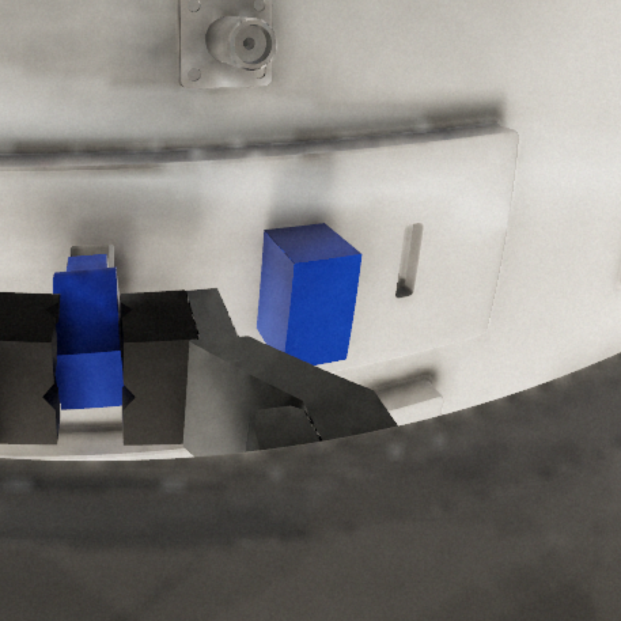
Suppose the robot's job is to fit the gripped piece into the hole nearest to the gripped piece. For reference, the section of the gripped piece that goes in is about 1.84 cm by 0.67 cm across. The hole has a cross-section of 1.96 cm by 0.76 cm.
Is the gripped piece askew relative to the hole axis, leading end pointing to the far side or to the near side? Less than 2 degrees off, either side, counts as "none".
none
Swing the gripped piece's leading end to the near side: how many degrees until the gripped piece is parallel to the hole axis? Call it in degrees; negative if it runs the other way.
1.4
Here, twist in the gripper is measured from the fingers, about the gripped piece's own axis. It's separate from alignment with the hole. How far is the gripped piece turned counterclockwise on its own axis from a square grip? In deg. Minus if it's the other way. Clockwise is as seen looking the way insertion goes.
5.3
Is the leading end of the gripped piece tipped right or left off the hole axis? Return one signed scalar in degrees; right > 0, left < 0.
3.7
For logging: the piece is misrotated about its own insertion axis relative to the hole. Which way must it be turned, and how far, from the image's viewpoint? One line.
clockwise 5.1 degrees
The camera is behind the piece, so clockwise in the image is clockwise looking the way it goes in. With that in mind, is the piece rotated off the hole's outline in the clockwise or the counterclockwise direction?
It's rotated off in the counterclockwise direction.
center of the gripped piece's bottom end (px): x=93, y=302
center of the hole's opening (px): x=93, y=294
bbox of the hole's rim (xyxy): [70, 244, 114, 339]
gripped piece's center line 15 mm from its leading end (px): x=91, y=345
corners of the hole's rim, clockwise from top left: x=70, y=246, x=113, y=244, x=114, y=337, x=73, y=339
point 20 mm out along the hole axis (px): x=99, y=353
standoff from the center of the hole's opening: 3 mm
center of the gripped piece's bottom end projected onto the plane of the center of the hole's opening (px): x=92, y=294
